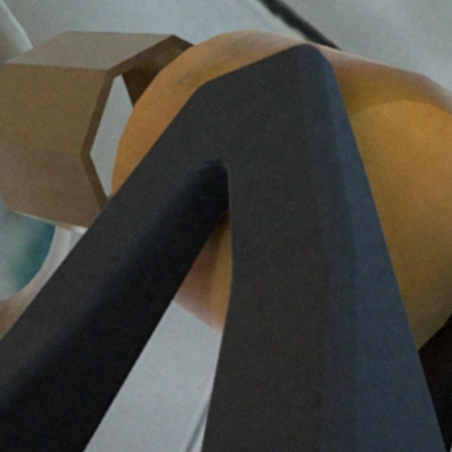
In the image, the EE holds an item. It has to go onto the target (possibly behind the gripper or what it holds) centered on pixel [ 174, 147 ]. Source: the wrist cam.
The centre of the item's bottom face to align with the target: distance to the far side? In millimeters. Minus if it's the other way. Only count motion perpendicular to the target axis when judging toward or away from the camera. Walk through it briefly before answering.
Leading end at x=238, y=172, target at x=174, y=147
Gap along the axis ≈ 16.9 mm
Pushed straight on, it lands at x=153, y=159
Its miss has a component of 19.2 px to the near side
Scale that way ≈ 6.3 px/mm
Offset = 19.2 / 6.3 = 3.0 mm
=> 3.0

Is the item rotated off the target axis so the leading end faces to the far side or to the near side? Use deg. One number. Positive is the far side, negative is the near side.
5
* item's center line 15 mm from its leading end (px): x=312, y=210
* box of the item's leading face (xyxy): [110, 28, 351, 307]
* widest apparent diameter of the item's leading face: 288 px
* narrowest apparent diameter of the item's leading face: 229 px
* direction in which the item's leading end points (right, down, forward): [-0.57, -0.30, 0.76]
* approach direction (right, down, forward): [-0.68, -0.12, 0.73]
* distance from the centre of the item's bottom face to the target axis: 3.6 mm
